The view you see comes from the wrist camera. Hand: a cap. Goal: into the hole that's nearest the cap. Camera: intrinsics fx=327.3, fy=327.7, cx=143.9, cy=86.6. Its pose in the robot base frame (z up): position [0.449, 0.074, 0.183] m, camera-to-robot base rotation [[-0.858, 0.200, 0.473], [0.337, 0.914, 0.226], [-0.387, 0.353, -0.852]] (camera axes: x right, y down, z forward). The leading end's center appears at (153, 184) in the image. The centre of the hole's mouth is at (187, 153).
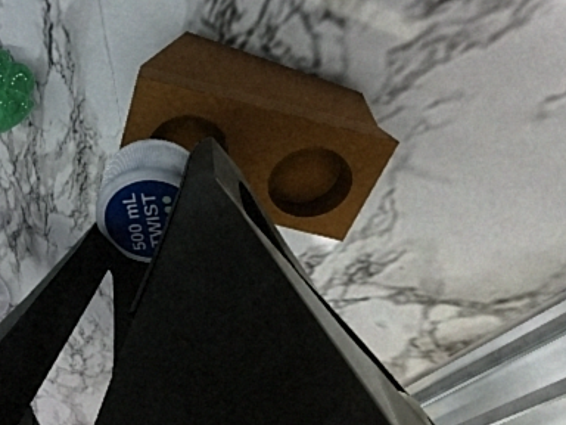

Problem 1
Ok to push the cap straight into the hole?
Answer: Not yet. Move the cap 11.6 mm right and 7.1 mm farther from the camera. Then guide it straight in.
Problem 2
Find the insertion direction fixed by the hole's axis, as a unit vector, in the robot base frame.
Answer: [0.33, -0.06, -0.94]
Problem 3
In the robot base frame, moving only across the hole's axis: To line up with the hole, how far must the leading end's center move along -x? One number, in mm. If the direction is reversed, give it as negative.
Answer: 8.3
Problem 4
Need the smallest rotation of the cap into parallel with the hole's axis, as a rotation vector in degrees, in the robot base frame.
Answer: [0, 0, 0]
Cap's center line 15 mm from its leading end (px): (151, 219)
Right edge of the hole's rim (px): (228, 152)
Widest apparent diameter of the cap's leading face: 102 px
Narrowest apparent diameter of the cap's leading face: 86 px
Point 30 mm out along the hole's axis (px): (192, 203)
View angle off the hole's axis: 30°
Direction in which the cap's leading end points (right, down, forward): [0.06, -0.33, 0.94]
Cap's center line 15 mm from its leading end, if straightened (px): (151, 219)
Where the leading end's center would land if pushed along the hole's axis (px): (157, 137)
